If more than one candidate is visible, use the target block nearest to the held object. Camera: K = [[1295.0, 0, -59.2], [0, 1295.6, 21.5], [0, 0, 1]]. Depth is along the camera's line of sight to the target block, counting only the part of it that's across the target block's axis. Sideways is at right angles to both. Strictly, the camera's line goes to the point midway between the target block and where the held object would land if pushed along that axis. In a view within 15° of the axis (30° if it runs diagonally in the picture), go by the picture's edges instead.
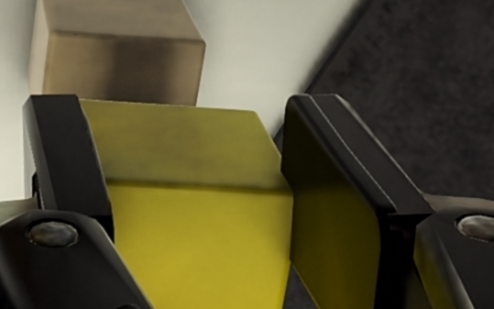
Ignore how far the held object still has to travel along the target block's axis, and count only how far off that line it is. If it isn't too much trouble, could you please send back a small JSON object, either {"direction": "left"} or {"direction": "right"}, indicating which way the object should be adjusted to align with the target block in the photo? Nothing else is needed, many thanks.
{"direction": "right"}
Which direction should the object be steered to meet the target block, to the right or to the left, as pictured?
It should be steered to the right.
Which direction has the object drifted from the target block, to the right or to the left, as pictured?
It has drifted to the left.
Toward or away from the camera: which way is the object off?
Away from the camera
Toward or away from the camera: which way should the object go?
Toward the camera
